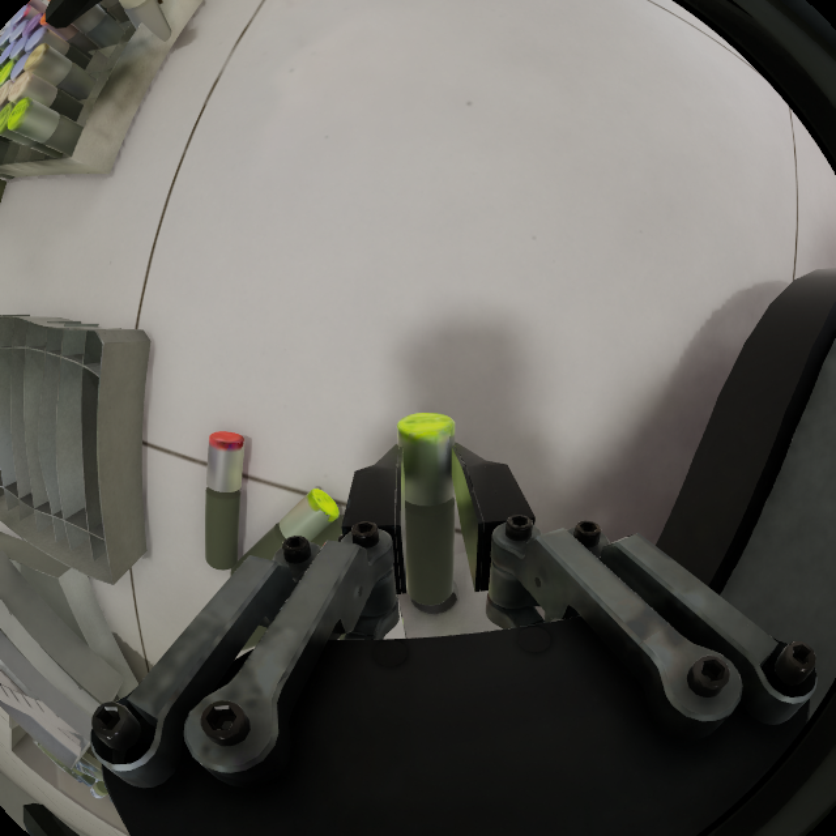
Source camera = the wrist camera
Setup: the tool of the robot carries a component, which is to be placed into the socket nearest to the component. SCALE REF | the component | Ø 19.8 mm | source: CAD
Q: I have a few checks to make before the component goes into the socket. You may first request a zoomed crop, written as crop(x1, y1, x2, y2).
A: crop(280, 400, 540, 660)
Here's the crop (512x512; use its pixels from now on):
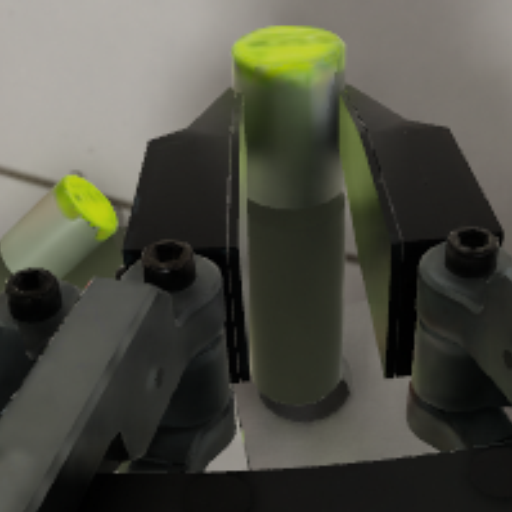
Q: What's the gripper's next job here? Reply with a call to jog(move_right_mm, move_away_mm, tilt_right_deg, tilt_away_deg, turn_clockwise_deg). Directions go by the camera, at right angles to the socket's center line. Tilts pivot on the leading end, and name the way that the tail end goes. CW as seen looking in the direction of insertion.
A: jog(1.5, 1.3, -1, -17, 0)
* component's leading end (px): (297, 376)
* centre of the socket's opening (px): (304, 379)
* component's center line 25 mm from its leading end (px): (294, 290)
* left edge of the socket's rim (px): (255, 380)
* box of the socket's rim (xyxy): [255, 338, 352, 422]
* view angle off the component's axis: 45°
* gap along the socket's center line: 4 mm
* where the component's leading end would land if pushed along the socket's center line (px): (297, 384)
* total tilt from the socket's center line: 17°
